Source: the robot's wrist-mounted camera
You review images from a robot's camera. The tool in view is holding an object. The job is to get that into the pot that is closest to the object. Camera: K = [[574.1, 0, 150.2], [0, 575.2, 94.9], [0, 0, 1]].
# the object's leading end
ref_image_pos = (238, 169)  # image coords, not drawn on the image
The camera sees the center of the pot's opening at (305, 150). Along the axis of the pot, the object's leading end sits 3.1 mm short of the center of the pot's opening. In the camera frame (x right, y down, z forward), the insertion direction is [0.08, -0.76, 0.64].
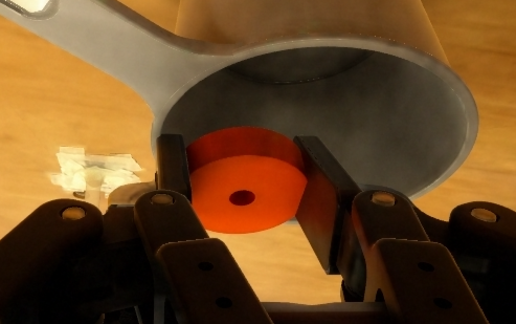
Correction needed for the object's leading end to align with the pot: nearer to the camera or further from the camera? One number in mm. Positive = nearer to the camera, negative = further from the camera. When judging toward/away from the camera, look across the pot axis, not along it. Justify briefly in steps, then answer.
Leading end at (238, 169), pot at (305, 150)
Gap along the axis ≈ 3.1 mm
Pushed straight in, it lands at (238, 160)
Its miss has a component of 6.7 px further from the camera
Scale that way ≈ 2.01 px/mm
Offset = 6.7 / 2.01 = 3.3 mm
Answer: +3.3
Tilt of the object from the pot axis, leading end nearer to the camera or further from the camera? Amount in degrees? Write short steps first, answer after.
Leading end at (238, 169)
10 mm back along its center line: (242, 198)
If it were straight, that would be at (239, 200)
The difference has a component of 1.5 px nearer to the camera
At about 1.9 px/mm, that's 1.5 / 1.9 = 0.8 mm
Its rear end leans asin(0.8 / 10) = 5° that way, so its leading end points further from the camera
Answer: 5° further
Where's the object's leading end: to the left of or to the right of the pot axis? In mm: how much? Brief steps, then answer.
Leading end at (238, 169), pot at (305, 150)
Gap along the axis ≈ 3.1 mm
Pushed straight in, it lands at (238, 160)
Its miss has a component of 67.8 px to the left
Scale that way ≈ 3.6 px/mm
Offset = 67.8 / 3.6 = 18.8 mm
Answer: 18.8 mm left
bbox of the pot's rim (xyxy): [161, 46, 466, 221]
